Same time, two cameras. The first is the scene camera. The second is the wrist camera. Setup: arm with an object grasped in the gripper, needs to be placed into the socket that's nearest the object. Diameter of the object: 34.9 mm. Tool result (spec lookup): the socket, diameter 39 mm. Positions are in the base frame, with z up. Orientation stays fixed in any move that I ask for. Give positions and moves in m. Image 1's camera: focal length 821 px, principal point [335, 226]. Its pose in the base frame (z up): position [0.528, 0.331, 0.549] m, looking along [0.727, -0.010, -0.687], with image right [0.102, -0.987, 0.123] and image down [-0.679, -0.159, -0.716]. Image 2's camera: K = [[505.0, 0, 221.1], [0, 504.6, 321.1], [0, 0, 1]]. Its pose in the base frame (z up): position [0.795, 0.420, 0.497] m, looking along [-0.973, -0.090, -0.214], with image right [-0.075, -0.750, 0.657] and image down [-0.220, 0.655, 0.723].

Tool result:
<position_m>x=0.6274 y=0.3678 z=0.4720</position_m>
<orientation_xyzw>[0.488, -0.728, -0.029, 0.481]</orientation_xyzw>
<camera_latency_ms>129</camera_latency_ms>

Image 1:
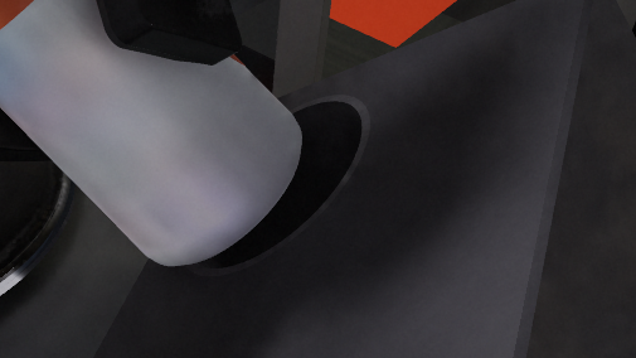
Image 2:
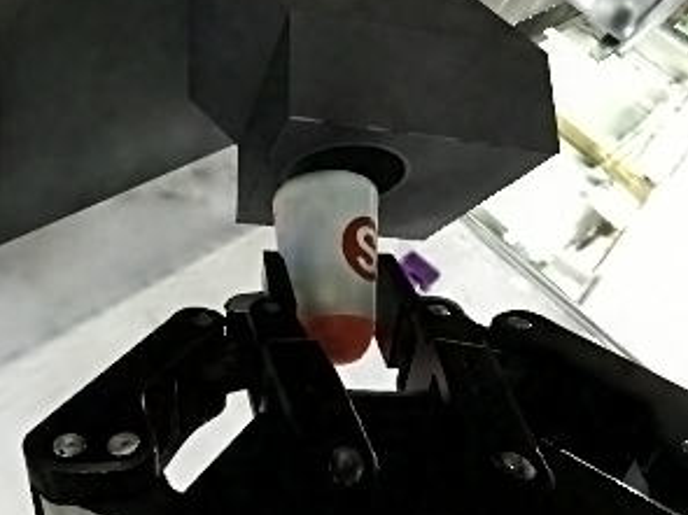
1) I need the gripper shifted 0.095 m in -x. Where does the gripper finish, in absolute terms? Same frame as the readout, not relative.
x=0.5324 y=0.3678 z=0.4720
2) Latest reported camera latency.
129 ms
